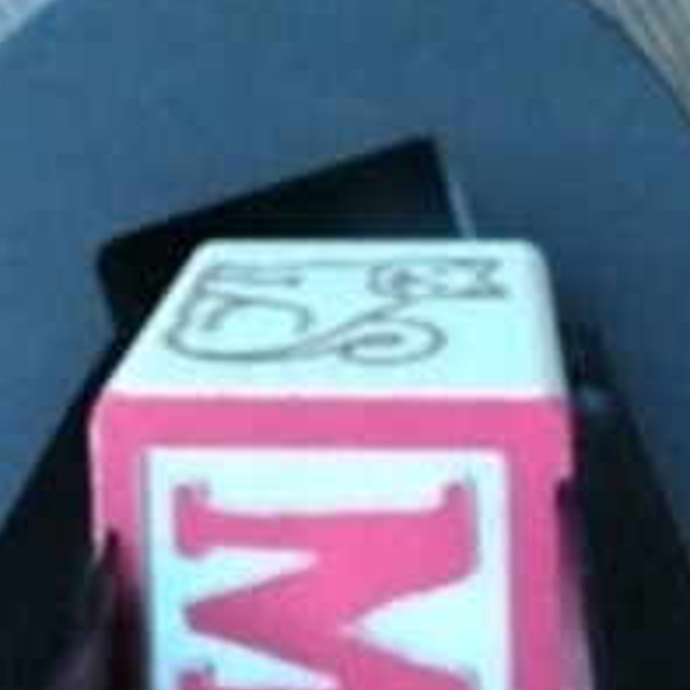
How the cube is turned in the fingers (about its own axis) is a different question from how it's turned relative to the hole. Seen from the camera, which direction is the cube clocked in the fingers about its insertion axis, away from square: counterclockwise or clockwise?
clockwise
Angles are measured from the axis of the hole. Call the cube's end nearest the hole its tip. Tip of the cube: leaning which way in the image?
Right
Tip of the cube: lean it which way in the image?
Left
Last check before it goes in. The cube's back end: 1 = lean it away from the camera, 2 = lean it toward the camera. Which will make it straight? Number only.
1
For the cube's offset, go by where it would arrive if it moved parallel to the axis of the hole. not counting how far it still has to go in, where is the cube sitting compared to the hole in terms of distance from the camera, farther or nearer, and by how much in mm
nearer, 1.3 mm
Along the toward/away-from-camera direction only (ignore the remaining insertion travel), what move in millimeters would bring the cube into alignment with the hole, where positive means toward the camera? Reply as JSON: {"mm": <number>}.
{"mm": -1.3}
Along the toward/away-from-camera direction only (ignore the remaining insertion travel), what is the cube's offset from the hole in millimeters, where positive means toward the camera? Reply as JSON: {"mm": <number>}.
{"mm": 1.3}
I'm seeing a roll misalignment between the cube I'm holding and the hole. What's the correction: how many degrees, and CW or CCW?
16° CCW
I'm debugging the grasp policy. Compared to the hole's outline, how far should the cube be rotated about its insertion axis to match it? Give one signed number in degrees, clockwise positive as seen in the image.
-16°
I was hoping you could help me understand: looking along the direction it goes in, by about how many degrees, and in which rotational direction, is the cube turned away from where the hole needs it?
16° clockwise
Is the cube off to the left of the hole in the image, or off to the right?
It's off to the right.
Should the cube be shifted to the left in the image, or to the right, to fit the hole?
It should be shifted to the left.
